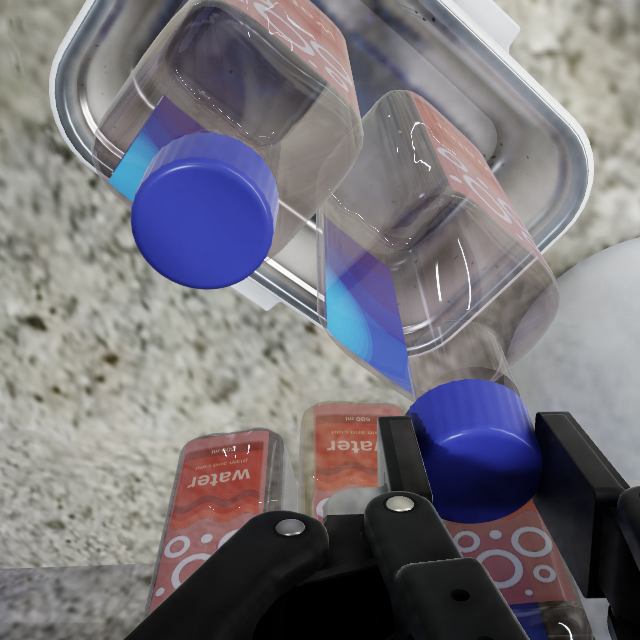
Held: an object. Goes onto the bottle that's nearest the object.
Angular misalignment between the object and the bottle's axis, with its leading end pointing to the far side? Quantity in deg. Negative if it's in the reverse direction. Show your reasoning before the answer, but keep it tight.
If it were straight, the object would be seen about 41° from end-on
It's seen about 43° from end-on
Its tail end leans 43 - 41 = 2° to the far side, so its leading end points to the near side
Final answer: -2
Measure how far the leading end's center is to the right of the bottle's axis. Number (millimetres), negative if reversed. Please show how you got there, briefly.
Leading end at [464, 429], bottle at [468, 409]
Gap along the axis ≈ 6.6 mm
Pushed straight on, it lands at [460, 412]
Its miss has a component of 8.9 px left
Scale that way ≈ 4.1 px/mm
Offset = 8.9 / 4.1 = 2.2 mm
Final answer: -2.2
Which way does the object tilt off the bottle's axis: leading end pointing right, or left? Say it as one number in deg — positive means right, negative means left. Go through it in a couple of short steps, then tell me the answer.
Leading end at [464, 429]
10 mm back along its center line: [472, 459]
If it were straight, that would be at [472, 458]
The difference has a component of 0.8 px left
At about 4.43 px/mm, that's 0.8 / 4.43 = 0.2 mm
Its tail end leans asin(0.2 / 10) = 1° that way, so its leading end points right
Final answer: 1
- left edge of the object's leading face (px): [402, 444]
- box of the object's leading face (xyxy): [400, 378, 530, 476]
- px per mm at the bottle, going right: 4.1
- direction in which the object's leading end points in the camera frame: [0.00, -0.55, 0.84]
